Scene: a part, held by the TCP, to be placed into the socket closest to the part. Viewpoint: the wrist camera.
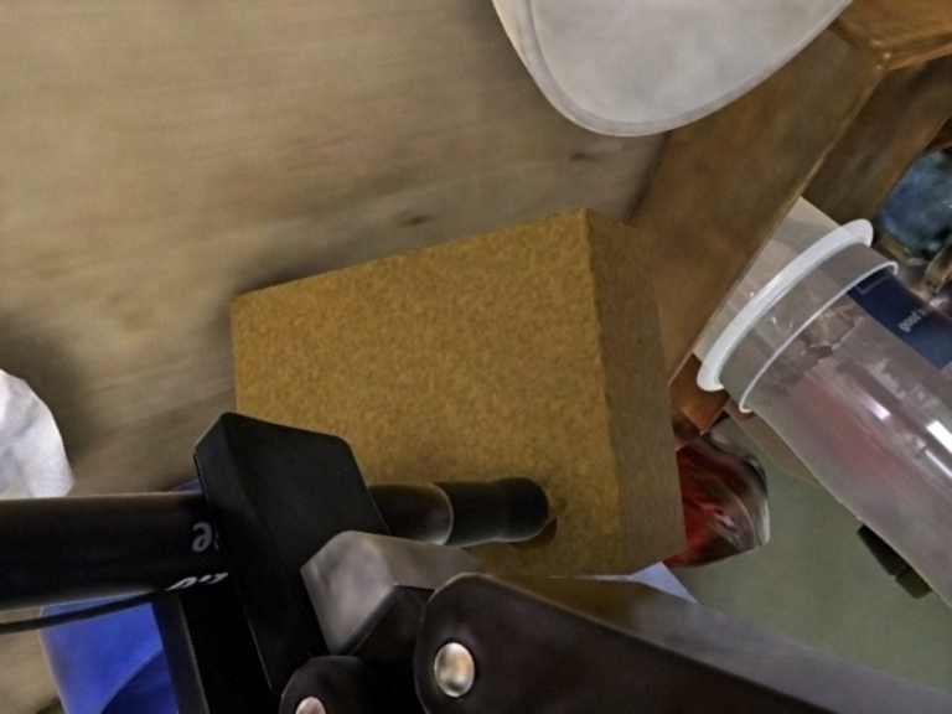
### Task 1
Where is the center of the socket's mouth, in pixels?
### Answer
x=527, y=519
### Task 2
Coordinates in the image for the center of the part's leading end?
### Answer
x=561, y=504
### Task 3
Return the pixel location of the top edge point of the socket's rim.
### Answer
x=519, y=487
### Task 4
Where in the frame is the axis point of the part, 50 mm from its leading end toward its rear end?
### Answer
x=410, y=518
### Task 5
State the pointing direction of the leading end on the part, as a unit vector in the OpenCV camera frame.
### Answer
[0.56, 0.09, 0.82]
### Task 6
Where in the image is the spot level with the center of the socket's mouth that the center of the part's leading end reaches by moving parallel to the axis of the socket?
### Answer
x=565, y=503
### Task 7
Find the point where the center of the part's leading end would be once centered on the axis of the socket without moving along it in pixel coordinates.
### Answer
x=522, y=520
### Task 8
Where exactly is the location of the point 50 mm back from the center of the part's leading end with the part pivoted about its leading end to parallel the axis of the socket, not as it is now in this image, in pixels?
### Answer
x=420, y=536
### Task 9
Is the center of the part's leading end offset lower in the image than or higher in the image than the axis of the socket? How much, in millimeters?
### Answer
higher, 1 mm
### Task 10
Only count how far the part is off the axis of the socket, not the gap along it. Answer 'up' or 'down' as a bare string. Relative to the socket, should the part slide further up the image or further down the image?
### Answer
down
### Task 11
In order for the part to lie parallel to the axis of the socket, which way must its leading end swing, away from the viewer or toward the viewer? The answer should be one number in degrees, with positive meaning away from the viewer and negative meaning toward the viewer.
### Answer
1
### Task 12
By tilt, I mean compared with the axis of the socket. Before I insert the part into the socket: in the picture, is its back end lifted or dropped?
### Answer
Lifted
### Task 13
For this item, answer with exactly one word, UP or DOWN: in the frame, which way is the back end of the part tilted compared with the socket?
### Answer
UP
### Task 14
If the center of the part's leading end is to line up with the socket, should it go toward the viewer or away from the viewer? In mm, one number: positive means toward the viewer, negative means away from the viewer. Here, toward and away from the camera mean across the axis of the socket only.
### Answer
-10
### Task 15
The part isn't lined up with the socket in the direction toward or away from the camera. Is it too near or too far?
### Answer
Too near
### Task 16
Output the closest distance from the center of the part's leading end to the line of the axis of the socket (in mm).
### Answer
10 mm
